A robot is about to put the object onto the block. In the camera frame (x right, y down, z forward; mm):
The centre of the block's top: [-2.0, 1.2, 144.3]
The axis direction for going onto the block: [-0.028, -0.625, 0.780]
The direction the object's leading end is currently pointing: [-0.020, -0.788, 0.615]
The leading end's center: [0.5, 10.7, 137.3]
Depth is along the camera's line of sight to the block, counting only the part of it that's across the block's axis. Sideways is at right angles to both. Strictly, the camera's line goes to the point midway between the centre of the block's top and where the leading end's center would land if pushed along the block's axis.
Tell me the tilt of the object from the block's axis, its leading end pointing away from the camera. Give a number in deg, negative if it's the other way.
-13.3

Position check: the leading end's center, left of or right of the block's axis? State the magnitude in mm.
2 mm right

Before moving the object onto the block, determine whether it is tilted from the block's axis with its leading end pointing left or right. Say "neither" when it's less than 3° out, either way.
neither

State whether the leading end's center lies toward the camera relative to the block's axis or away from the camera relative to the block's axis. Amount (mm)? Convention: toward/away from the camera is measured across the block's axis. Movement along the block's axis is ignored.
3 mm away
